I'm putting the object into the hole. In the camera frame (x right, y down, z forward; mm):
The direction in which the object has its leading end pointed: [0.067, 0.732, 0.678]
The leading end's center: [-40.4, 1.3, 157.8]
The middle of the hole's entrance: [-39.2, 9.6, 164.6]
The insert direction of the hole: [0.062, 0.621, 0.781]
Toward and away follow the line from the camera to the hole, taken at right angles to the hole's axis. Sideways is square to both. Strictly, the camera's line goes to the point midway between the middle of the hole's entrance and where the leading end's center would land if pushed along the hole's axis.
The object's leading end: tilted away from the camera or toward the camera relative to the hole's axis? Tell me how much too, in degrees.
Toward, 8°

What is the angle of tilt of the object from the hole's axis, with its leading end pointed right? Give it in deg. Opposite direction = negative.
-4

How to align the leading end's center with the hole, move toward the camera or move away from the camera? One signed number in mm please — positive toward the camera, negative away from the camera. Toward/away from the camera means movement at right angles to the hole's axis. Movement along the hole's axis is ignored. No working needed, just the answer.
+2.3
